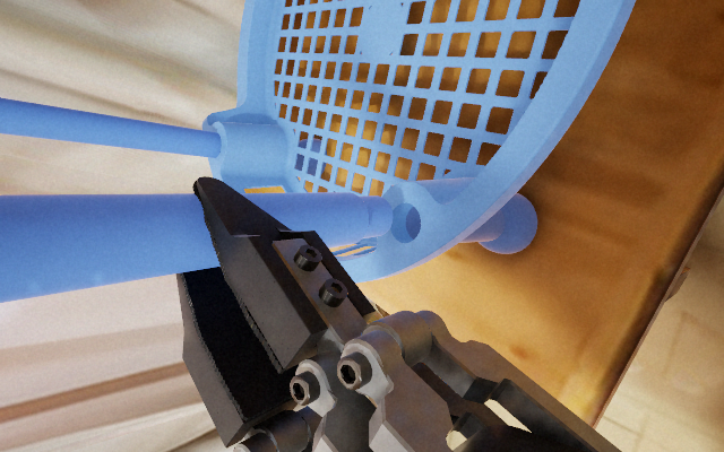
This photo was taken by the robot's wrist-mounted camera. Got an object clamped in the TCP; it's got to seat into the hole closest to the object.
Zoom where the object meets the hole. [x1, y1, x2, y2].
[210, 60, 470, 320]
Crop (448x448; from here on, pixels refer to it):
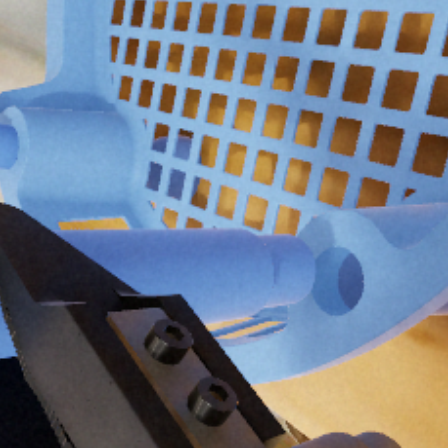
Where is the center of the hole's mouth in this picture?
(335, 281)
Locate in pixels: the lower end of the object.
(288, 269)
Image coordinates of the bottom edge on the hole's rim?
(335, 315)
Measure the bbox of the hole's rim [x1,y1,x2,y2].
[310, 246, 363, 315]
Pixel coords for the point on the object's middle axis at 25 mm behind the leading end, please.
(224, 274)
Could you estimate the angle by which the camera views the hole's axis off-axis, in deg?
40
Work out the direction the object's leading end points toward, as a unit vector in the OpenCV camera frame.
[0.62, -0.07, 0.78]
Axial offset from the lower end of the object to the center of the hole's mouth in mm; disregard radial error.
16 mm
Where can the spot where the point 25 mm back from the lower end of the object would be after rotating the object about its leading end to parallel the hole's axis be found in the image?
(214, 267)
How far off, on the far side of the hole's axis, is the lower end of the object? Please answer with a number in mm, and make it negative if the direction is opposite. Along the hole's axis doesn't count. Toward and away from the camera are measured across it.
2
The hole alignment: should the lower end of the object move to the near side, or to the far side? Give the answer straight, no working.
Near side
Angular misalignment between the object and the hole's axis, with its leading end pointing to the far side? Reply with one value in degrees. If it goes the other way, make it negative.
7
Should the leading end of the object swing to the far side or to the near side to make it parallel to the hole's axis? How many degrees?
7° to the near side
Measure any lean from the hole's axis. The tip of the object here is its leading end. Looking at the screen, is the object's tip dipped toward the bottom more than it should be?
No
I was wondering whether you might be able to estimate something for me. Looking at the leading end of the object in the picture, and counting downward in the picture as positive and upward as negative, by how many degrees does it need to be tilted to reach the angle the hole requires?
+4°
